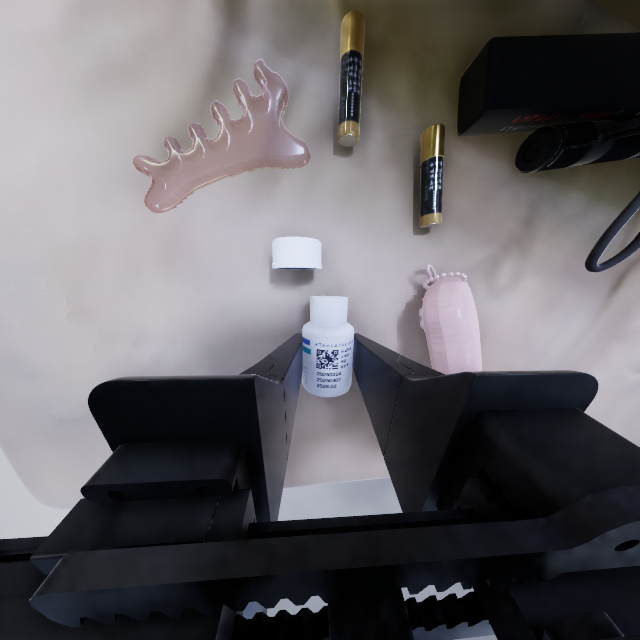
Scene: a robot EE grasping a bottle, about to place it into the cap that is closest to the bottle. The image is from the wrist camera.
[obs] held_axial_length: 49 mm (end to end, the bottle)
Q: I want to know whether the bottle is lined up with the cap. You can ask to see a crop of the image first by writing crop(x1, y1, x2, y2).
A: crop(240, 220, 420, 400)
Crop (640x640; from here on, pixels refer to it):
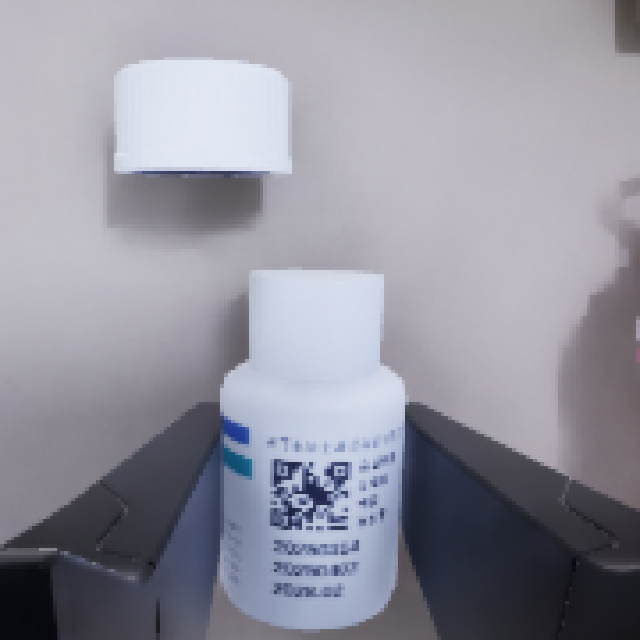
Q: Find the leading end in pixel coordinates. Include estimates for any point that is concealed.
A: [317, 274]
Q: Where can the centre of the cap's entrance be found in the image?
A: [204, 172]
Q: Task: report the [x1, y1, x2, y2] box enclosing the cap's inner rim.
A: [128, 169, 279, 175]
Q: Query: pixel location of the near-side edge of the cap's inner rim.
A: [197, 169]
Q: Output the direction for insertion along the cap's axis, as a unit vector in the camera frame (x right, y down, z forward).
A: [0.01, -0.98, -0.21]
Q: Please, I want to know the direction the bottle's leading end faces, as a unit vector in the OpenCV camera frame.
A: [0.02, -0.98, -0.18]
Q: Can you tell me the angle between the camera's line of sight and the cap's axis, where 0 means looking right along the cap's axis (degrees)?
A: 88°
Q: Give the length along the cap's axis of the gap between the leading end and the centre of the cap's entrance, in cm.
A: 1.39 cm
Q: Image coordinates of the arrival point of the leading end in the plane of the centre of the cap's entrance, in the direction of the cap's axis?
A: [318, 173]
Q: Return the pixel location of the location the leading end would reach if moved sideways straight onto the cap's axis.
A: [205, 271]
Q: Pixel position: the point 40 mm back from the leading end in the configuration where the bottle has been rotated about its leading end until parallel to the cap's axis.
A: [312, 532]
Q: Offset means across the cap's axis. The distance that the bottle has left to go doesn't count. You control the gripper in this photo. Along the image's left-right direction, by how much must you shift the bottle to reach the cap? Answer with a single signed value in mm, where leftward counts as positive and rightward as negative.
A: +16.1 mm
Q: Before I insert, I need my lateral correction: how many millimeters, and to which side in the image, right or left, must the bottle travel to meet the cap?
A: 16.1 mm, left
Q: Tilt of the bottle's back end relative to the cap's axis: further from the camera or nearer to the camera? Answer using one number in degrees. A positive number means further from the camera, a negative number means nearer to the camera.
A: -2
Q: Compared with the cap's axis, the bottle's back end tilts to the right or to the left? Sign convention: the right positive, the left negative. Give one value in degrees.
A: -1
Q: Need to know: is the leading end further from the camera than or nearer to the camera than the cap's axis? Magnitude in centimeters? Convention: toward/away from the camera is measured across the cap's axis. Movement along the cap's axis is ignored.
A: Can't tell exactly from this view: somewhere between 2.20 cm nearer and 0.10 cm further. A closer look or another angle would help.
